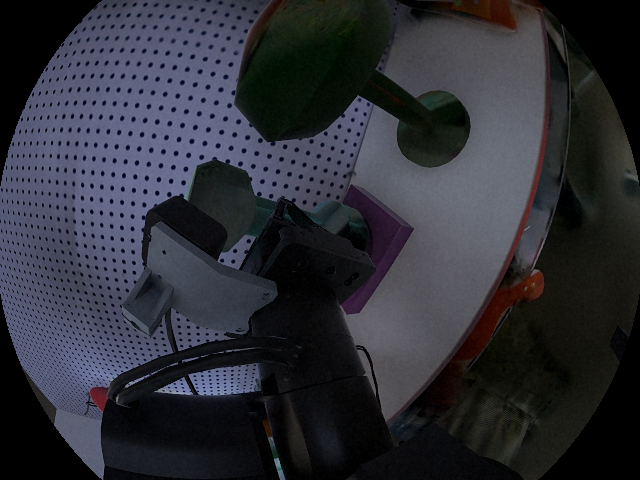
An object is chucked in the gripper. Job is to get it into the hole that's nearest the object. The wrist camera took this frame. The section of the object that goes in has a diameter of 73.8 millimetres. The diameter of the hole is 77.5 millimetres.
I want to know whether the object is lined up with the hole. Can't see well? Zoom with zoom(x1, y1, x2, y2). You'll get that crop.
zoom(160, 100, 430, 370)
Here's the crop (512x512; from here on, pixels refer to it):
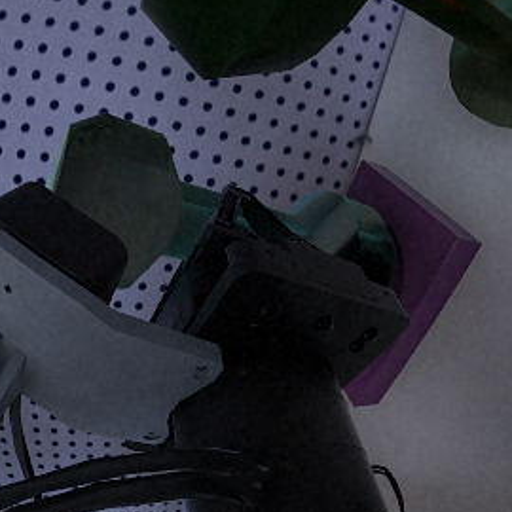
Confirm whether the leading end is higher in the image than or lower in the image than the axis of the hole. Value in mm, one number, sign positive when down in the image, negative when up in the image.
-6.4
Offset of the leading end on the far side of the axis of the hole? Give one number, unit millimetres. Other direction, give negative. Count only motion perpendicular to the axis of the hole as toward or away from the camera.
-0.3
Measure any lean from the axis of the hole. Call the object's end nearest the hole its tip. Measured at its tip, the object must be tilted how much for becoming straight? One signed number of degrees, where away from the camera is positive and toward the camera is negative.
-9°
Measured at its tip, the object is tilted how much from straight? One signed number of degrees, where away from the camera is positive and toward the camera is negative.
+9°
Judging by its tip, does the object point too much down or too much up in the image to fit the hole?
down
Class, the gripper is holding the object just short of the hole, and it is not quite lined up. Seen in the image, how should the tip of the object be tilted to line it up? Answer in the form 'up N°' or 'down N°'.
up 5°
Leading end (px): (356, 265)
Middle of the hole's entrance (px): (361, 275)
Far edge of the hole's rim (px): (328, 271)
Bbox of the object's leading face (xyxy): [321, 215, 397, 315]
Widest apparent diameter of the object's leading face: 102 px
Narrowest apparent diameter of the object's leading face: 74 px
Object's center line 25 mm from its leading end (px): (328, 258)
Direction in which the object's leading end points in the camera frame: [0.75, 0.17, 0.64]
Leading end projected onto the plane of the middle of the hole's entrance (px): (363, 265)
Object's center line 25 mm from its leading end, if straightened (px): (324, 261)
